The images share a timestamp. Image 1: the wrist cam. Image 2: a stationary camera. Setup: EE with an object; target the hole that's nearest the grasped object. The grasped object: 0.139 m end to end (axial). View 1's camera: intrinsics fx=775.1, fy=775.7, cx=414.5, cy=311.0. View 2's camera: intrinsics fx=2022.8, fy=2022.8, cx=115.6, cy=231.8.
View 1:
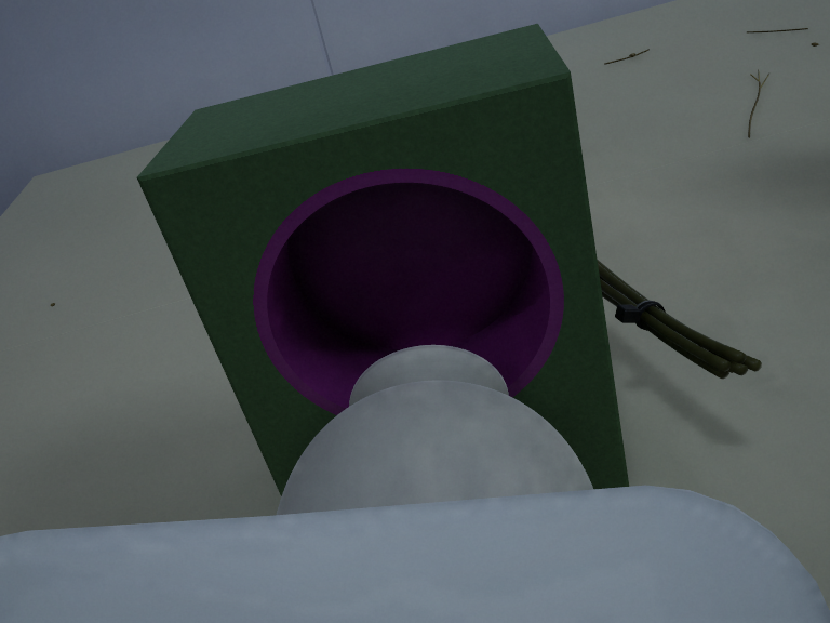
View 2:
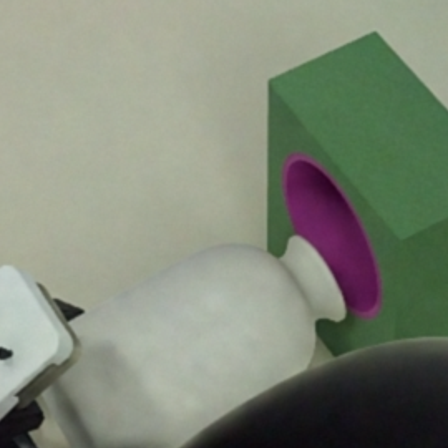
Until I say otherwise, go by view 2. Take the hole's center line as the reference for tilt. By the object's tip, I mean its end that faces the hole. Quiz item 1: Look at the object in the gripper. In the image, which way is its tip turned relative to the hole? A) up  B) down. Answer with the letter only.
A
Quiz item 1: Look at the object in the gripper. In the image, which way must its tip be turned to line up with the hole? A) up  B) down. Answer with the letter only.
B
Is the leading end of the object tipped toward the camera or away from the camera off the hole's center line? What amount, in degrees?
Toward, 4°
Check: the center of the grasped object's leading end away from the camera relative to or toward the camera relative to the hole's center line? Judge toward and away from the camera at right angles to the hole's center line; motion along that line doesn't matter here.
Away
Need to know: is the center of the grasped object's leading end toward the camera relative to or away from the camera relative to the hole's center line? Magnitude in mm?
Away, 25 mm
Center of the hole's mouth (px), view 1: (408, 313)
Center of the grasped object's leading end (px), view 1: (429, 406)
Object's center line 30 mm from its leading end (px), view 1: (433, 486)
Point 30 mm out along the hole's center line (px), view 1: (406, 377)
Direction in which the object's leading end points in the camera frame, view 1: [-0.03, -0.59, 0.81]
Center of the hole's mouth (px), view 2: (330, 236)
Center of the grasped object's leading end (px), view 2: (319, 277)
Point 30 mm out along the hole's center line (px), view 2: (275, 263)
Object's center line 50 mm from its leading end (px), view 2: (229, 328)
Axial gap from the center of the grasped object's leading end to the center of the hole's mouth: 5 mm
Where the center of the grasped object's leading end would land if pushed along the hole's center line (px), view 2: (328, 272)
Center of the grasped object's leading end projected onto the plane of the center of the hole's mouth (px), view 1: (429, 395)
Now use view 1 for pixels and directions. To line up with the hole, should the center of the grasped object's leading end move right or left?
Left
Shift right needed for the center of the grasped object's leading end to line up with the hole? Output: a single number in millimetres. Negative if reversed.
-6
